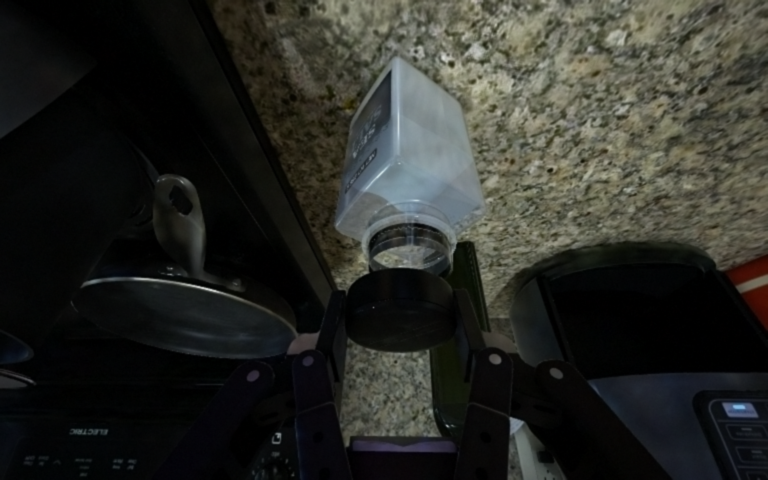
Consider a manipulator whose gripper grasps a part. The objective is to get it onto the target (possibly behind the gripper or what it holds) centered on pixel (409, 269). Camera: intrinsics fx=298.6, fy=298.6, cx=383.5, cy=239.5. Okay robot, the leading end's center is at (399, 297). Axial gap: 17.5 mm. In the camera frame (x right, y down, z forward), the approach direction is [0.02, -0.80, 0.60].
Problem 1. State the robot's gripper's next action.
Tilt the part's back end 4 deg away from the camera, pivoting on its leading end. Shift the part 5.5 mm right and 1.1 mm away from the camera. Then guide it straight on.
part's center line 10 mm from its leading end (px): (400, 315)
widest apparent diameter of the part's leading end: 105 px
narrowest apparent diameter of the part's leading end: 54 px
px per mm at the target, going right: 1.8
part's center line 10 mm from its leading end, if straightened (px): (399, 315)
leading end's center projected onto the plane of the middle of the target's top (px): (399, 268)
